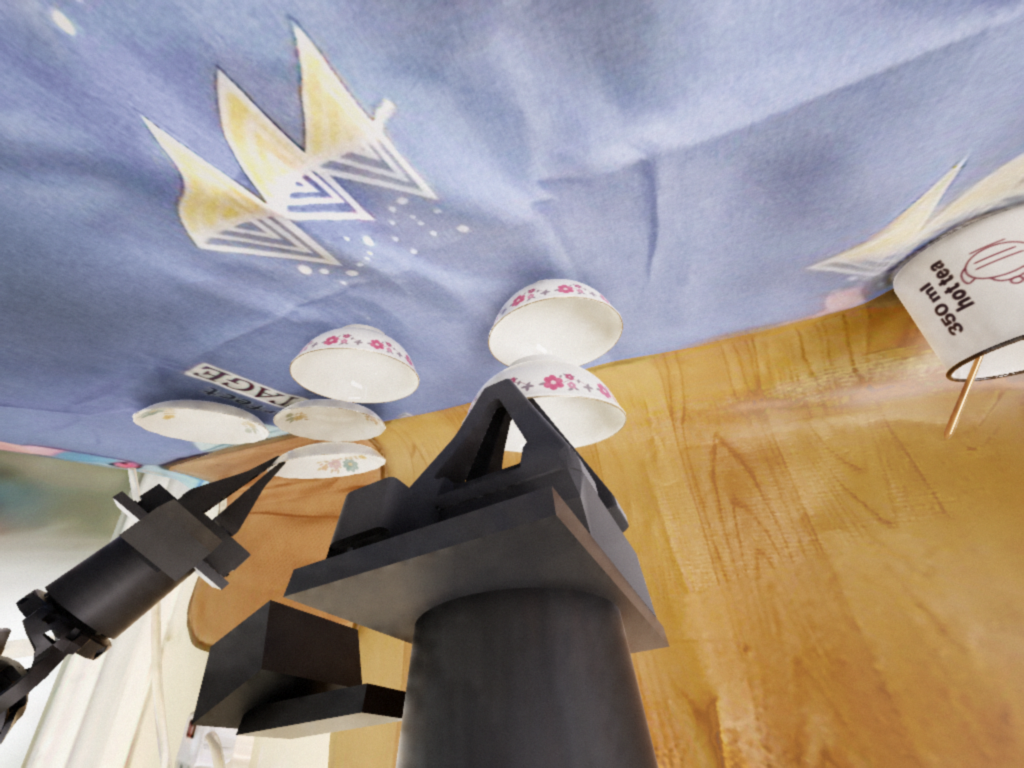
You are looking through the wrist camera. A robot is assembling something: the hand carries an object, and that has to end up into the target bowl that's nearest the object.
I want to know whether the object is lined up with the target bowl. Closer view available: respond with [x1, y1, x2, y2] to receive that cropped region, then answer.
[390, 210, 690, 510]
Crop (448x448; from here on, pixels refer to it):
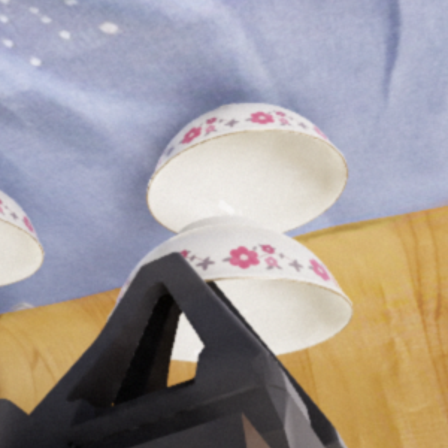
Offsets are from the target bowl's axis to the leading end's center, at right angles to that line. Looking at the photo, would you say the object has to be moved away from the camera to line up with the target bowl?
Yes
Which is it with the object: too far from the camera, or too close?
Too close to the camera, 17 mm.
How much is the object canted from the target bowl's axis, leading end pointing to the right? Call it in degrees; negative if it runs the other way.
2
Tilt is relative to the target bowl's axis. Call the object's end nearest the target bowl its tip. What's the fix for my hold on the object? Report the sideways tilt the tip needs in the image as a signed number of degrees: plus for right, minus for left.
-2°
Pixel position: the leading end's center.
(221, 239)
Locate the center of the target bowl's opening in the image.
(245, 194)
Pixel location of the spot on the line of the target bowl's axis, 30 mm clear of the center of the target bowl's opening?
(254, 253)
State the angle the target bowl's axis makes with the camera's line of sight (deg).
58
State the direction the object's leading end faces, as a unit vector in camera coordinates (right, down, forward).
[-0.03, -0.89, 0.45]
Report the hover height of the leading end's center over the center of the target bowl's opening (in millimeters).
30
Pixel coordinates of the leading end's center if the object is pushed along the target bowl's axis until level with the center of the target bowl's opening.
(214, 178)
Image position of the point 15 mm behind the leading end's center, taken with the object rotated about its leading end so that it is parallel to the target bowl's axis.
(225, 273)
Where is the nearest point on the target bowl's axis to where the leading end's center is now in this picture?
(254, 253)
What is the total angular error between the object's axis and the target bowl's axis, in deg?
2
